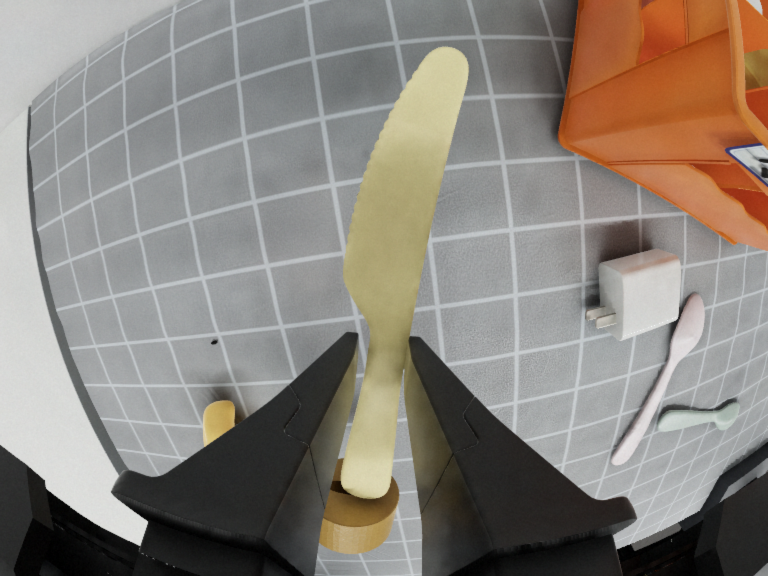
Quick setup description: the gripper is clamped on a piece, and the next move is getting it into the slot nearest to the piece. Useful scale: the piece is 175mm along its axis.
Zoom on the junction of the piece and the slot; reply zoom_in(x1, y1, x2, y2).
zoom_in(240, 326, 490, 576)
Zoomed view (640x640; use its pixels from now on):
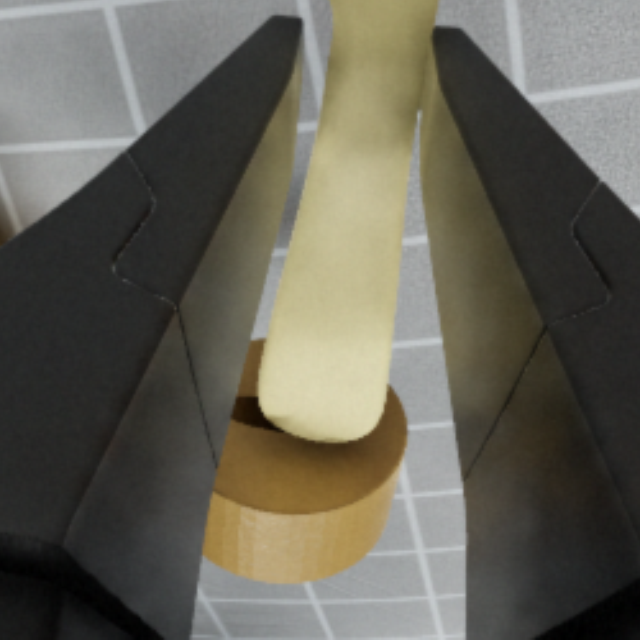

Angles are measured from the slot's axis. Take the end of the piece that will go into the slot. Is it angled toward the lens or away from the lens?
Away from the lens

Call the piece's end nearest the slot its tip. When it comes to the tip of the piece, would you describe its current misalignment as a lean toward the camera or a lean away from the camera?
Away

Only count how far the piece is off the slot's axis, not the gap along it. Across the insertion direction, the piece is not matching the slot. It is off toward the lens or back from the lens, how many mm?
Toward the lens, 6.1 mm.

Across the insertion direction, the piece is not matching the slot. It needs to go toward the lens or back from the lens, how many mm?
Back from the lens, 6.1 mm.

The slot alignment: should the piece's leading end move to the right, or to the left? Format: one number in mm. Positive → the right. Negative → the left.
-5.4

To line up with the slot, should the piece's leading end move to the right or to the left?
left
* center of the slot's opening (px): (288, 417)
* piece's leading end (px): (314, 435)
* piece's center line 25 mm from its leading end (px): (326, 361)
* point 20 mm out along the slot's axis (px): (295, 348)
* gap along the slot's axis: 2.7 mm
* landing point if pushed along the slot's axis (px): (313, 443)
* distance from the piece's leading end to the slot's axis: 8.1 mm
